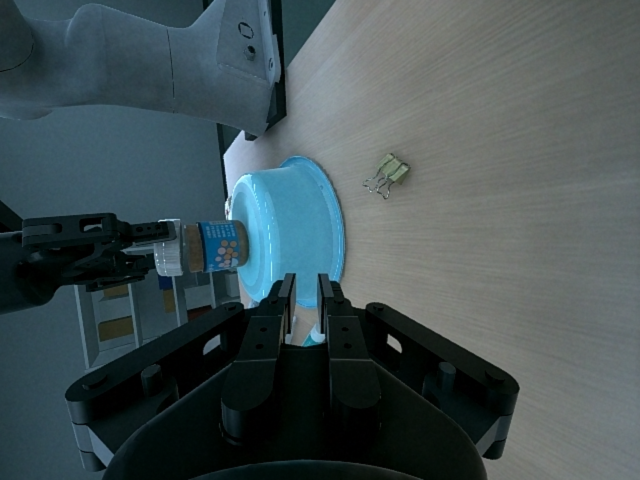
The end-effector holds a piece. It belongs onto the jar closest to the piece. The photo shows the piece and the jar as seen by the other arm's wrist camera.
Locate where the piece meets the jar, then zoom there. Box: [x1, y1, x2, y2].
[120, 180, 220, 280]
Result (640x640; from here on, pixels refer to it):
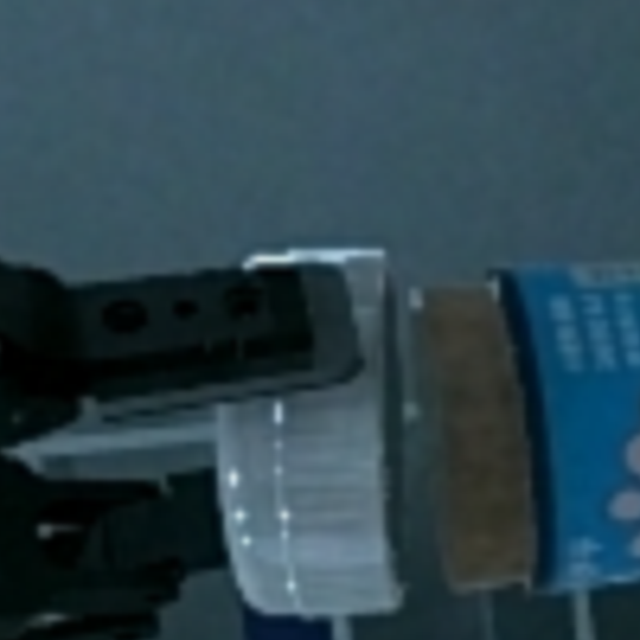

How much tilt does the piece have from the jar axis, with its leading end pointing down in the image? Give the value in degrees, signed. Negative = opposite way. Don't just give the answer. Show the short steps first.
Leading end at (394, 430)
20 mm back along its center line: (273, 435)
If it were straight, that would be at (272, 443)
The difference has a component of 7.9 px up in the image
At about 5.26 px/mm, that's 7.9 / 5.26 = 1.5 mm
Its rear end leans asin(1.5 / 20) = 4° that way, so its leading end points down in the image
Answer: +4

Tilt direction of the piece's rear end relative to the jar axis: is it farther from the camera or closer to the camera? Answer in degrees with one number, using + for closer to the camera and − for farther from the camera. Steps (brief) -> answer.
If it were straight, the piece would be seen about 87° from end-on
It's seen about 93° from end-on
Its rear end leans 93 - 87 = 6° farther from the camera, so its leading end points closer to the camera
Answer: -6
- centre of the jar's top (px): (432, 440)
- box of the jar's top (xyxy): [411, 285, 454, 592]
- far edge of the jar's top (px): (421, 441)
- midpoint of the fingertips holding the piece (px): (372, 412)
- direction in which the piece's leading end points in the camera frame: [0.89, -0.03, 0.46]
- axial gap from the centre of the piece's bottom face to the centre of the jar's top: 6.5 mm
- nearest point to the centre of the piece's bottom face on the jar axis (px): (395, 444)
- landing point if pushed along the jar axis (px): (432, 426)
